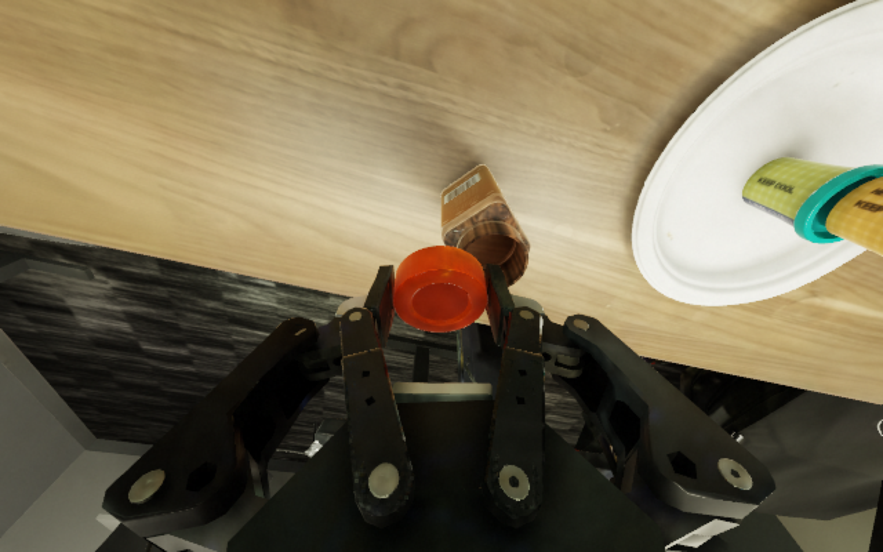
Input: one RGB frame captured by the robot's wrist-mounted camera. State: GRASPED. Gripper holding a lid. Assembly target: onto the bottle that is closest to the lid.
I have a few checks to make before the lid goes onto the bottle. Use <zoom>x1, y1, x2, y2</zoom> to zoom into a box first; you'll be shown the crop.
<zoom>290, 110, 590, 410</zoom>
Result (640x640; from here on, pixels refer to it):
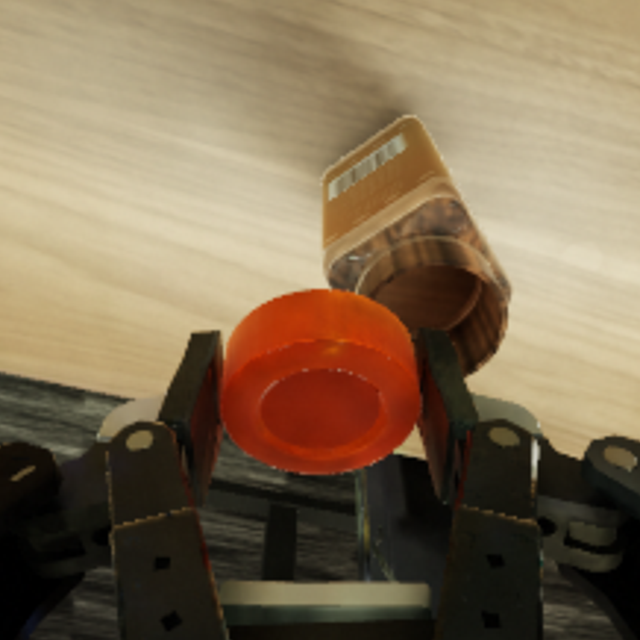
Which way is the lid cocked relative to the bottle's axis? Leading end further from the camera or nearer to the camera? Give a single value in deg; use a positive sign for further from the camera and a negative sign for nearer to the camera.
-8
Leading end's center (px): (319, 364)
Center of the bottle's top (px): (432, 328)
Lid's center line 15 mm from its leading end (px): (321, 412)
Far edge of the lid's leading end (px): (332, 425)
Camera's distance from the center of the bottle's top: 15.1 cm
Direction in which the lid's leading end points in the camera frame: [-0.03, -0.68, 0.73]
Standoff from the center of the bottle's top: 10.4 mm
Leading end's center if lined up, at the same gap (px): (438, 352)
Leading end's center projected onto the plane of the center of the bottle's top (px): (319, 339)
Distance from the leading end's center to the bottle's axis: 28.0 mm
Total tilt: 8°
